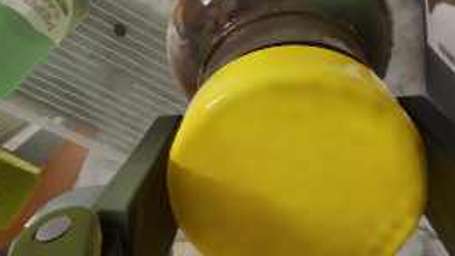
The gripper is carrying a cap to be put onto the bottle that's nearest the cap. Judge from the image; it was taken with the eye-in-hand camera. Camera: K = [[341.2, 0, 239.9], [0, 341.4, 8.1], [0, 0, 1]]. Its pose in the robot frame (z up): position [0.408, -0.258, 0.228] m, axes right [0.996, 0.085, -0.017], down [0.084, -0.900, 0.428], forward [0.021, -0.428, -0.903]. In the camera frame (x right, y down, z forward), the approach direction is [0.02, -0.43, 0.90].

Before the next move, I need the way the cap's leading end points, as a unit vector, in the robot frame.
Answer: [0.05, -0.17, -0.98]
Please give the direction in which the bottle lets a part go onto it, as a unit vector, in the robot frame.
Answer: [0.00, 0.00, -1.00]
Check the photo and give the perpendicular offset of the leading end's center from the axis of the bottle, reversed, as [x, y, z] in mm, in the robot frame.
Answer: [0.1, 3.3, 0.0]
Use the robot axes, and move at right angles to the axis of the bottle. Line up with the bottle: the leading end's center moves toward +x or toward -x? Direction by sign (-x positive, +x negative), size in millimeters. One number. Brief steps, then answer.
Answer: Move to the right ≈ 0.9 mm, along [0.97, 0.25, 0.00]
Move away from the viewer ≈ -3.1 mm, along [0.25, -0.97, 0.00]
x: 0.9 × 0.97 + -3.1 × 0.25 = 0.1 mm
=> -0.1
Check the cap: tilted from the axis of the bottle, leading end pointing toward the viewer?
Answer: No
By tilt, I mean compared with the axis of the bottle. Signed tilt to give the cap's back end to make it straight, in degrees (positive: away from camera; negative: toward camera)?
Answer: +10°
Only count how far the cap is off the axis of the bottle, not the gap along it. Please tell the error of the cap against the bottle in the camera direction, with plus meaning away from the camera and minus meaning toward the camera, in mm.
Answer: +3.1 mm
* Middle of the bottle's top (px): (289, 120)
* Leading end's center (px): (290, 149)
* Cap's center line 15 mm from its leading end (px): (296, 196)
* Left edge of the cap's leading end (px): (181, 161)
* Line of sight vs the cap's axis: 38 degrees
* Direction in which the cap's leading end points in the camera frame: [0.05, -0.26, 0.96]
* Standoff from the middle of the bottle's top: 6.5 mm
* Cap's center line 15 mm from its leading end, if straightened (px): (298, 205)
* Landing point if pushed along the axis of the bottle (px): (287, 130)
